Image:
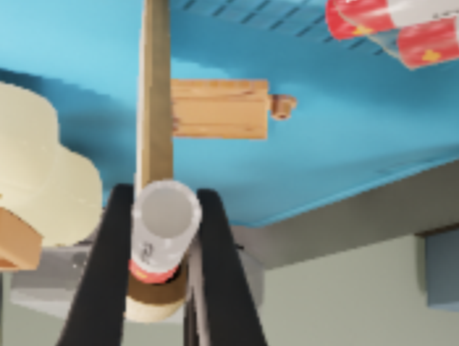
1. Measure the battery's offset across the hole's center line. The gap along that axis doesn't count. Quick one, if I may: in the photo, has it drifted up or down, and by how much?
Down, 1 mm

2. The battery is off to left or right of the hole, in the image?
Left

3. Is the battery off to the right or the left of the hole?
It's off to the left.

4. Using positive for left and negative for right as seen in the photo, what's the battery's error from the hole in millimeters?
+1 mm
